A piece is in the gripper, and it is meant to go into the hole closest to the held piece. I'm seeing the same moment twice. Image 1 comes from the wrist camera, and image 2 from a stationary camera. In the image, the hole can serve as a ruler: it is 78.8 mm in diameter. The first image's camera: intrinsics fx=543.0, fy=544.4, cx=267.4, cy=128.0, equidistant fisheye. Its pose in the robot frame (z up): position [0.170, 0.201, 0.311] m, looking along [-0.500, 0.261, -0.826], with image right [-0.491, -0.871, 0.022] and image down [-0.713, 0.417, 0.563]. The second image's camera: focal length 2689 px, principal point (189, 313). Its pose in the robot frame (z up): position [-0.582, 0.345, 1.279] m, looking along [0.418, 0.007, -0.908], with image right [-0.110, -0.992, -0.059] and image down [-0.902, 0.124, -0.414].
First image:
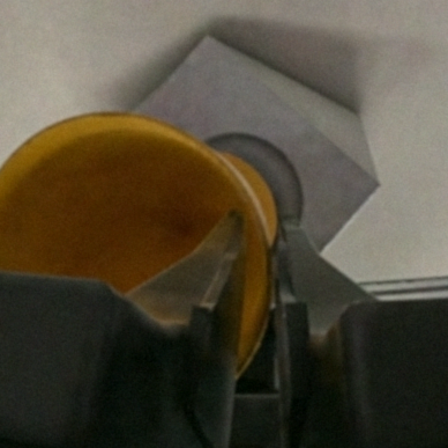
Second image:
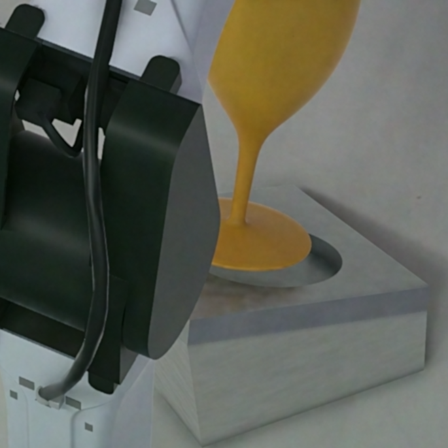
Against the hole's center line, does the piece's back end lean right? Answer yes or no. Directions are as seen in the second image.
Yes

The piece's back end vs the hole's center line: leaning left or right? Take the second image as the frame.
Right

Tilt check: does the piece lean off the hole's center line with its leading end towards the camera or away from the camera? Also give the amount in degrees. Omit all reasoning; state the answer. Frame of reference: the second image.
Away, 3°

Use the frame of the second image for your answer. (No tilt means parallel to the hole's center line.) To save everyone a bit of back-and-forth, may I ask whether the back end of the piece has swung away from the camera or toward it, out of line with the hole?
Toward

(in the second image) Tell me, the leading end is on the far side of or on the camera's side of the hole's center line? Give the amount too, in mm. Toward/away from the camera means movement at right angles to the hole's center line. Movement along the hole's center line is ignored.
Camera's side, 6 mm

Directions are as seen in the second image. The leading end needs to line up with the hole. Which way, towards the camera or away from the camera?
Away

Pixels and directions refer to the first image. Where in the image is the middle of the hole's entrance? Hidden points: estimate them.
(233, 201)

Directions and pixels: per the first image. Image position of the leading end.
(207, 219)

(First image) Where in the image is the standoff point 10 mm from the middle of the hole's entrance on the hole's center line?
(230, 201)

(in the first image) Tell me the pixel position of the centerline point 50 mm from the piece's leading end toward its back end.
(190, 228)

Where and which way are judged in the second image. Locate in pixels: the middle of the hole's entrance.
(263, 254)

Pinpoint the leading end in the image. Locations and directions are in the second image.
(234, 235)

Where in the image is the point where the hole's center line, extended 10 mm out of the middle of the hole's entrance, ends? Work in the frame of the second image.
(265, 235)

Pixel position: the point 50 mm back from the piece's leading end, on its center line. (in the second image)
(249, 143)

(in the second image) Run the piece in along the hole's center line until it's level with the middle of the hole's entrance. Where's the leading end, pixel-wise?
(232, 255)

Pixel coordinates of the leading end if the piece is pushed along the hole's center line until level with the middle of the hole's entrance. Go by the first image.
(211, 218)

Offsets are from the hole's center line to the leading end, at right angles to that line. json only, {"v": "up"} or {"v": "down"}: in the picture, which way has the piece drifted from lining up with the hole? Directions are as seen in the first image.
{"v": "down"}
